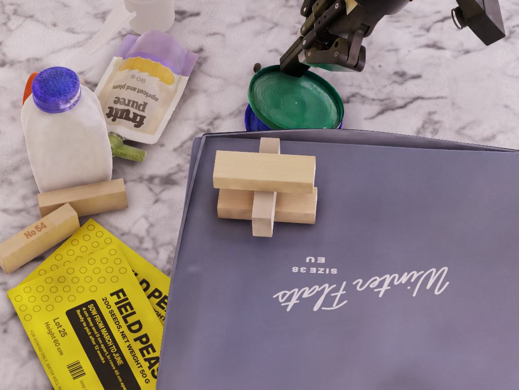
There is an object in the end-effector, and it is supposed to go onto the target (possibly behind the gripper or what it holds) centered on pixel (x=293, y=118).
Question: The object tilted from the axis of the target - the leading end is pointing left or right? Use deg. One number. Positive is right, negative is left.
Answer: -18
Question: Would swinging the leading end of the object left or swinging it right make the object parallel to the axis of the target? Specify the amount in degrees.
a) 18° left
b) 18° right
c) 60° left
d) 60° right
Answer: b
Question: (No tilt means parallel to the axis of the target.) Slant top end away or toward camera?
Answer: toward
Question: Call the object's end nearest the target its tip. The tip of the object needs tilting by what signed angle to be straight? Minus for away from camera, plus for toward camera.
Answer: -8°
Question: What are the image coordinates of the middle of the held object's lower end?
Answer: (294, 104)
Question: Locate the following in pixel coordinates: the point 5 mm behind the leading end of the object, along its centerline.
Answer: (296, 101)
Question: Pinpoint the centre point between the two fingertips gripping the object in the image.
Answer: (289, 68)
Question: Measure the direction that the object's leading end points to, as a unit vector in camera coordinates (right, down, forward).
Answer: [-0.28, 0.65, 0.71]
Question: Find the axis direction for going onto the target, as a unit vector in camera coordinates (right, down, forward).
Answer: [0.03, 0.57, 0.82]
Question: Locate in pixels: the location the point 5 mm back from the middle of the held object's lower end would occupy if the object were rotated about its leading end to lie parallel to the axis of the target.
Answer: (294, 101)
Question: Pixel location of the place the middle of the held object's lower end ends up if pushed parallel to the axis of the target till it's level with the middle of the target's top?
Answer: (294, 117)
